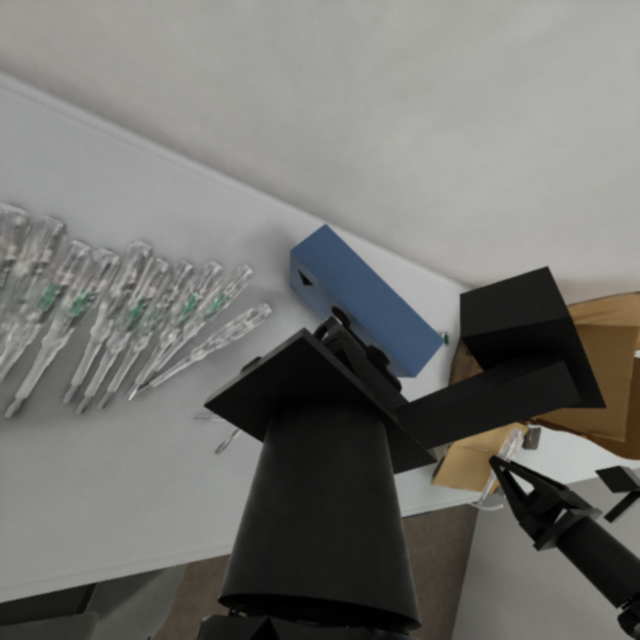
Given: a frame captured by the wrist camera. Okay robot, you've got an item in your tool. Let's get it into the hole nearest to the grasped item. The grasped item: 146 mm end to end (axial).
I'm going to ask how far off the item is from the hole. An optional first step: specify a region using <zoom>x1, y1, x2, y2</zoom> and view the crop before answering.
<zoom>280, 250, 380, 350</zoom>
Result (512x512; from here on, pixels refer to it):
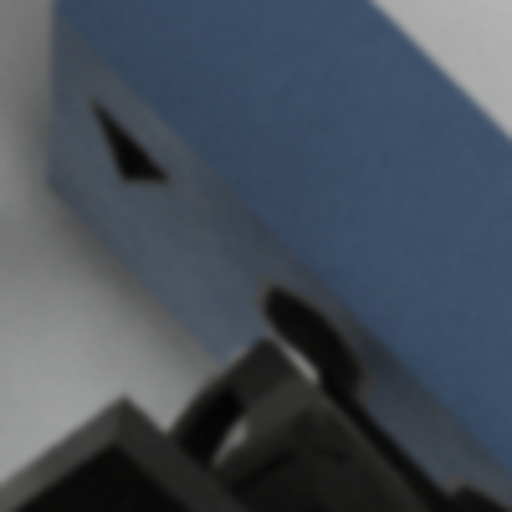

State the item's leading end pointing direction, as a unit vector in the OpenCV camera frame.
[0.67, -0.73, 0.12]

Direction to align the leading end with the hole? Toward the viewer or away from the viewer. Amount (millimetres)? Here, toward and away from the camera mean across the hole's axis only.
Unclear from this view: probably between 3.0 mm toward and 8.0 mm away. A closer look or another angle would help.

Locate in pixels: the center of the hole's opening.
(313, 342)

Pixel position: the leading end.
(295, 357)

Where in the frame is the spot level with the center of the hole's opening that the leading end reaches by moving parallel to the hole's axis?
(317, 337)
